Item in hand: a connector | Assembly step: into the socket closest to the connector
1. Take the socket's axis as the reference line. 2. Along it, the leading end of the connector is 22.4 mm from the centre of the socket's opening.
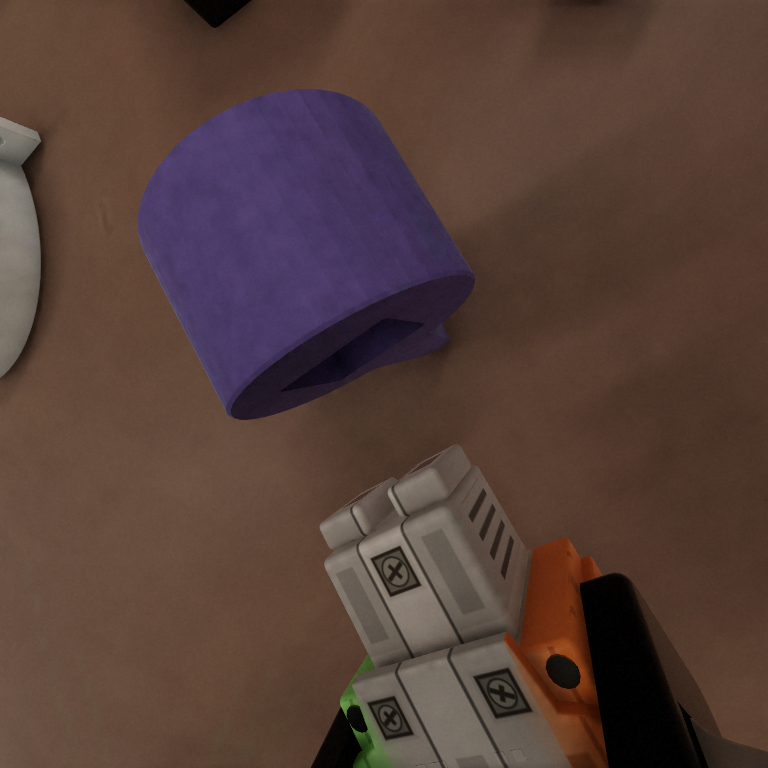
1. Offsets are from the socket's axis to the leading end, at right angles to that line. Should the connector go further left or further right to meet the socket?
right
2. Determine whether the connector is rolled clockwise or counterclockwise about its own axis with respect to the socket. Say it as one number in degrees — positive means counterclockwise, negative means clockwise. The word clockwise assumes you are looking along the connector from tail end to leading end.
1.0
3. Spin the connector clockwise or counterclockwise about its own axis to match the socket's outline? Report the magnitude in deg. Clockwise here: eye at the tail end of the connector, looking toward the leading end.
clockwise, 1.0°
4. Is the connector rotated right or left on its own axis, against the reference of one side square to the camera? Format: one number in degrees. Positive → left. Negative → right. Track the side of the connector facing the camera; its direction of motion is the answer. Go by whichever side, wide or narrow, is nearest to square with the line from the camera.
29.0
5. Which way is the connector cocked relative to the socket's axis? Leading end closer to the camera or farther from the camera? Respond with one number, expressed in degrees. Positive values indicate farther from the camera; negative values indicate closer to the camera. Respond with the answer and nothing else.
1.5
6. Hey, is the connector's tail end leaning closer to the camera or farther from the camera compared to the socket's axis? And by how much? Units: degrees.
closer, 1.5°
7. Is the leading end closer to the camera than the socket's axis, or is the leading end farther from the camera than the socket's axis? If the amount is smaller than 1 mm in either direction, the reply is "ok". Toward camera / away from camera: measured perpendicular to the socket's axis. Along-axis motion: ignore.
closer
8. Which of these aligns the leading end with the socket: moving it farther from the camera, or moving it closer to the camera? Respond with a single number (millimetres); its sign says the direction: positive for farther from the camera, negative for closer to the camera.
6
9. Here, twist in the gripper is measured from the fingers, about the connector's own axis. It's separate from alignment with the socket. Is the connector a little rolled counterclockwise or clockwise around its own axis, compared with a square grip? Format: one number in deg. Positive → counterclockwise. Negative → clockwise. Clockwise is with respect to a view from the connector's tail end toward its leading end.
0.4
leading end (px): [390, 481]
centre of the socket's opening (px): [358, 355]
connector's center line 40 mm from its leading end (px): [520, 719]
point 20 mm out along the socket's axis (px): [411, 449]
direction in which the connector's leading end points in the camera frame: [-0.49, -0.86, 0.13]
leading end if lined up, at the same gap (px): [417, 461]
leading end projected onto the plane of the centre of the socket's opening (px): [325, 364]
